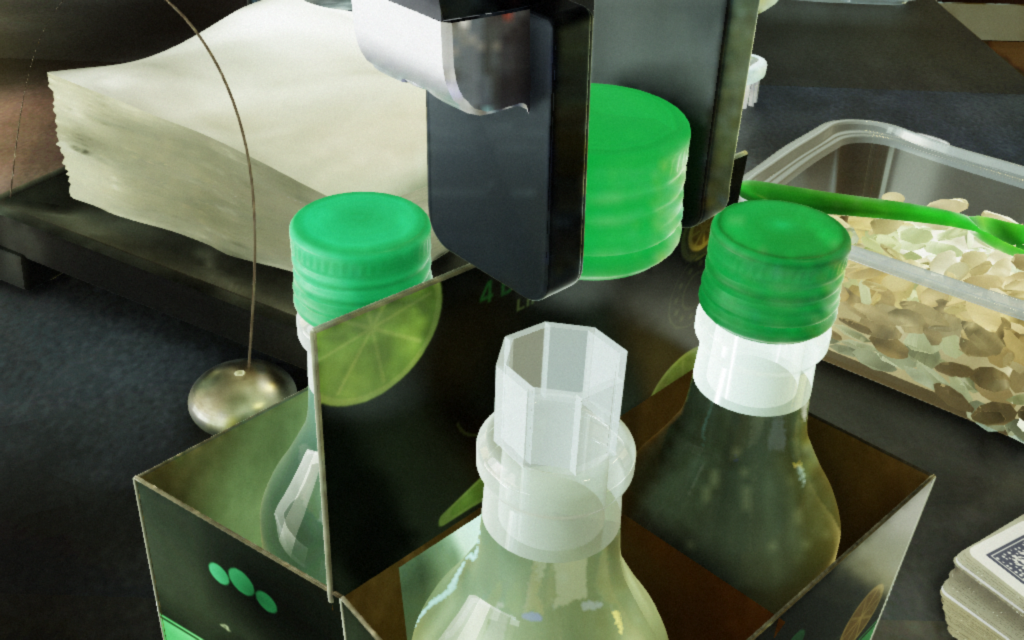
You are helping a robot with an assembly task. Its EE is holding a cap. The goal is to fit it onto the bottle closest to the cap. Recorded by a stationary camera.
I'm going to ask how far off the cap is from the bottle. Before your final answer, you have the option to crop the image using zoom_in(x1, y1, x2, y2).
zoom_in(330, 50, 760, 480)
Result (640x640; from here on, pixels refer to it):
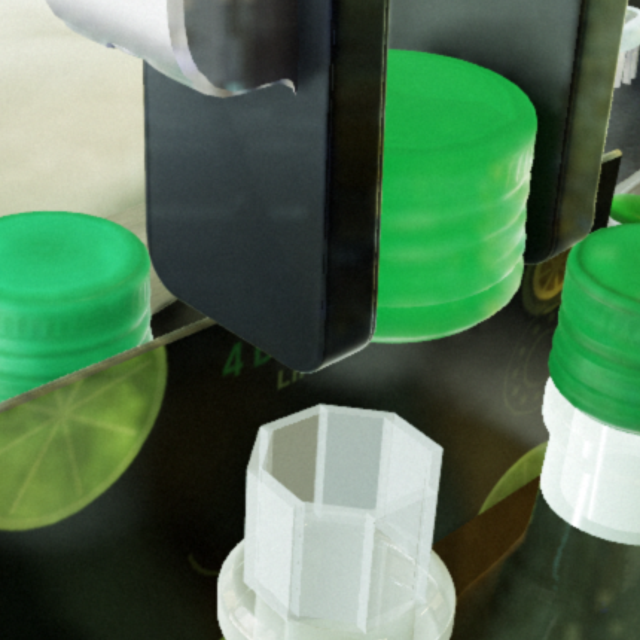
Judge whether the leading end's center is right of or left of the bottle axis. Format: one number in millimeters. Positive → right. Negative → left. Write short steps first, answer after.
Leading end at (381, 279), bottle at (346, 458)
Gap along the axis ≈ 20.9 mm
Pushed straight on, it lands at (365, 464)
Its miss has a component of 20.2 px right
Scale that way ≈ 10.04 px/mm
Offset = 20.2 / 10.04 = 2.0 mm
Answer: 2.0
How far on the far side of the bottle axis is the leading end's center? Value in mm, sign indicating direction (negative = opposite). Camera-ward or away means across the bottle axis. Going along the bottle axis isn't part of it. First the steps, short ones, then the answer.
Leading end at (381, 279), bottle at (346, 458)
Gap along the axis ≈ 20.9 mm
Pushed straight on, it lands at (365, 464)
Its miss has a component of 4.5 px towards the camera
Scale that way ≈ 5.74 px/mm
Offset = 4.5 / 5.74 = 0.8 mm
Answer: -0.8
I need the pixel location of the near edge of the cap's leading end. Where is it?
(376, 351)
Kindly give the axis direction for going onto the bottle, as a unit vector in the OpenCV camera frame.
[-0.03, 0.84, 0.54]
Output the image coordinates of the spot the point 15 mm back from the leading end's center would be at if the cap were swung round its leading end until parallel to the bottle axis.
(393, 127)
